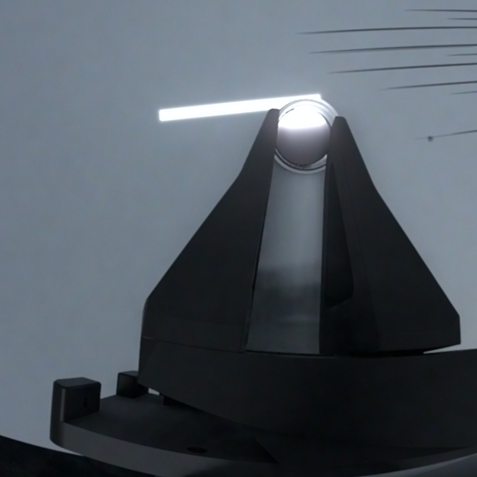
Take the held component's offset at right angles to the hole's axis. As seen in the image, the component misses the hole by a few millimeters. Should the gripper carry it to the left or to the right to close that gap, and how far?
To the right, 2.1 mm
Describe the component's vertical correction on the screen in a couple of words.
Move it up
